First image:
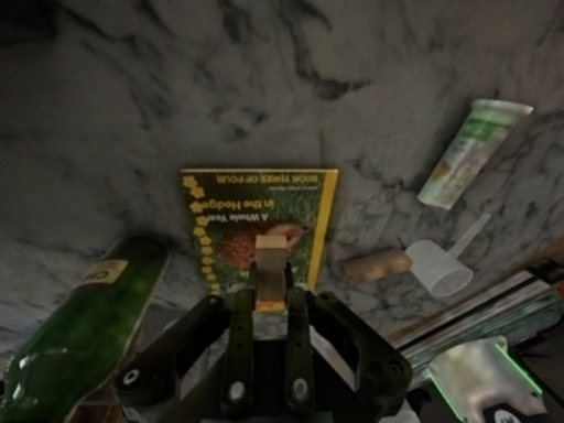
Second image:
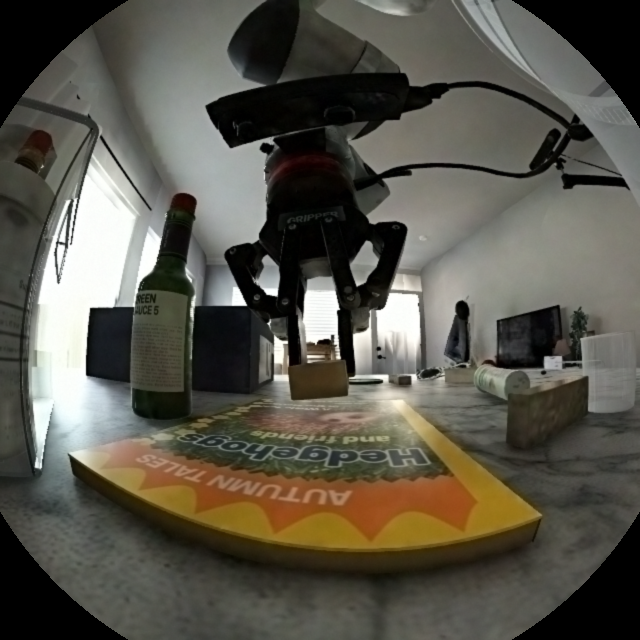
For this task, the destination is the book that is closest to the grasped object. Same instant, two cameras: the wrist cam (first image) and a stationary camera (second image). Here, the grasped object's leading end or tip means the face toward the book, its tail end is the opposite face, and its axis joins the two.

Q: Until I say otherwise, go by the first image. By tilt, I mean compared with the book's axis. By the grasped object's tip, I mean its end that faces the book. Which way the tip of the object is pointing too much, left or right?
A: It points too much to the right.
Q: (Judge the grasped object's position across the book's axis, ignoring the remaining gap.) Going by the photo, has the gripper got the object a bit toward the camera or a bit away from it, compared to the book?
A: A bit toward the camera, 10.7 mm.
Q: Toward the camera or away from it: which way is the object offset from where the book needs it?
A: Toward
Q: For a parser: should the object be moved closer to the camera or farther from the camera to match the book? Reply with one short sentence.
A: It should be moved farther from the camera.
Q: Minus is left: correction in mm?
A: -7.1 mm
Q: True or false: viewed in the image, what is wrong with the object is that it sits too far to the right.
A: True
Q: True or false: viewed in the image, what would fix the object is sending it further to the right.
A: False
